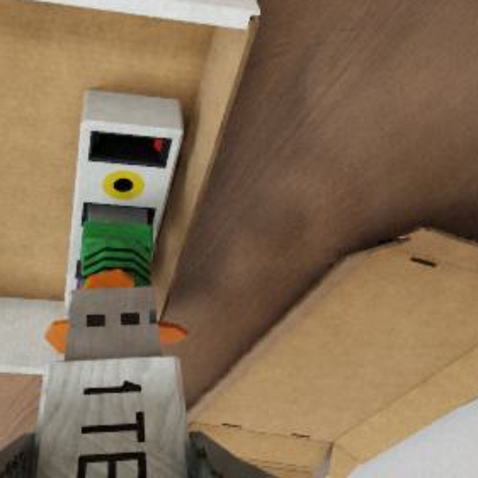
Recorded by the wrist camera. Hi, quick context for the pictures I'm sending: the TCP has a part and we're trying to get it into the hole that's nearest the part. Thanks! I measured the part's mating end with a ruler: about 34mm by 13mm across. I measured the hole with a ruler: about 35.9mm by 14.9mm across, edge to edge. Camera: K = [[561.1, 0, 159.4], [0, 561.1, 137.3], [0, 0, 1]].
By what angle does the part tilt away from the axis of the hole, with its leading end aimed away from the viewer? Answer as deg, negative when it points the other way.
12

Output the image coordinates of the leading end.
(113, 297)

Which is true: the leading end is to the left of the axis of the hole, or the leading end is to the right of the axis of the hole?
left

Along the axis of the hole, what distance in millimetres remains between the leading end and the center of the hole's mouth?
91.3 mm

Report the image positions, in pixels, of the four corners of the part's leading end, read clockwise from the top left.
(71, 287), (154, 284), (153, 306), (73, 310)

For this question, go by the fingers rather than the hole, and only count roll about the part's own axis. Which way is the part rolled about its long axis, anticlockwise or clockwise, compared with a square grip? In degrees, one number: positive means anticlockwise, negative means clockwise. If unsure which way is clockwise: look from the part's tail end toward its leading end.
0

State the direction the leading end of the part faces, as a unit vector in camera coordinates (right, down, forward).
[-0.07, -0.48, 0.87]

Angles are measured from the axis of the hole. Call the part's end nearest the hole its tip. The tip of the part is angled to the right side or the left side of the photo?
It is angled to the left side.

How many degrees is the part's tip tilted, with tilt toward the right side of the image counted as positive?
-2°

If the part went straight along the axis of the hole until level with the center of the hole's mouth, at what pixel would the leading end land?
(118, 148)

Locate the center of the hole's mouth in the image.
(129, 149)

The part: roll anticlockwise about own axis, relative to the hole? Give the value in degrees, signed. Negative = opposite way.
8

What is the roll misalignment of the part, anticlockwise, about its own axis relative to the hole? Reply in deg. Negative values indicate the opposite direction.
8

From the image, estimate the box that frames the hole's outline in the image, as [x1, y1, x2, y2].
[91, 133, 168, 165]
